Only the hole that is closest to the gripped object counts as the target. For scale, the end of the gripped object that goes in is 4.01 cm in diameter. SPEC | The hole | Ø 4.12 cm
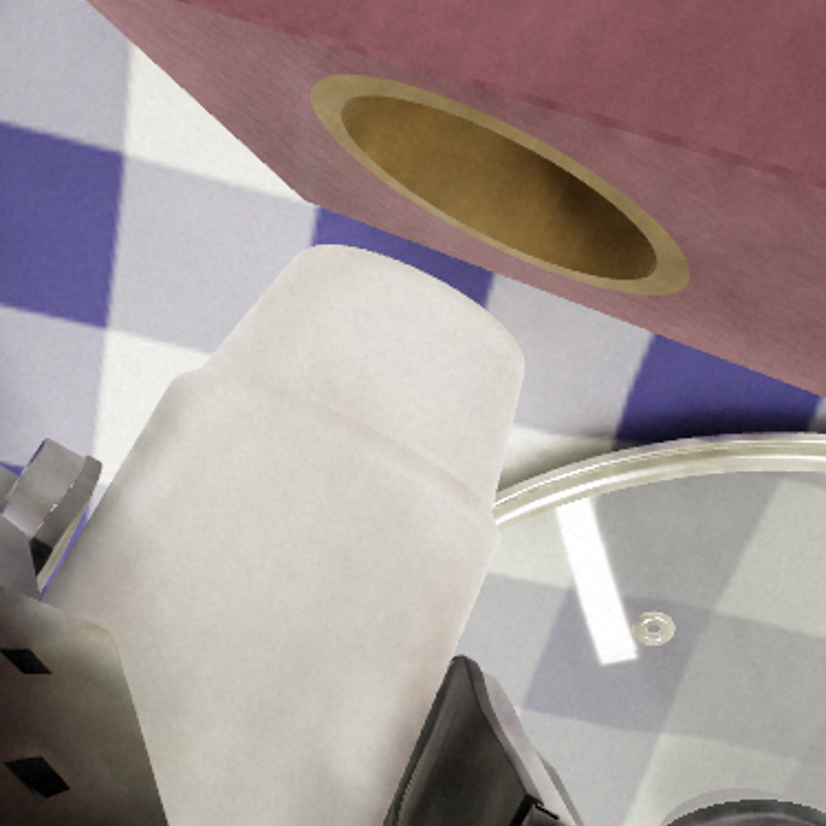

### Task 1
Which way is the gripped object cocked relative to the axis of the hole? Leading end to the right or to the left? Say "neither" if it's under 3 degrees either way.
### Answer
neither
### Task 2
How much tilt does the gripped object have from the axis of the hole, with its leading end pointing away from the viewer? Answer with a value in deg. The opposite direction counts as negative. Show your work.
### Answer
If it were straight, the gripped object would be seen about 81° from end-on
It's seen about 74° from end-on
Its tail end leans 81 - 74 = 7° toward the viewer, so its leading end points away from the viewer
Answer: 7
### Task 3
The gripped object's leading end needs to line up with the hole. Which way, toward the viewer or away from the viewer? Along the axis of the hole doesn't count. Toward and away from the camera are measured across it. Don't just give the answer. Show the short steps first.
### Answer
Leading end at (416, 302), hole at (496, 194)
Gap along the axis ≈ 16.4 mm
Pushed straight in, it lands at (481, 177)
Its miss has a component of 7.9 px toward the viewer
Scale that way ≈ 2.36 px/mm
Offset = 7.9 / 2.36 = 3.3 mm
Answer: Away
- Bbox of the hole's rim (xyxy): [340, 95, 657, 279]
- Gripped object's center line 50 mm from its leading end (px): (207, 717)
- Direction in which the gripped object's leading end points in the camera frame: [0.43, -0.87, 0.24]
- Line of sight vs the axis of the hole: 74 degrees
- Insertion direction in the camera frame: [0.46, -0.88, 0.12]
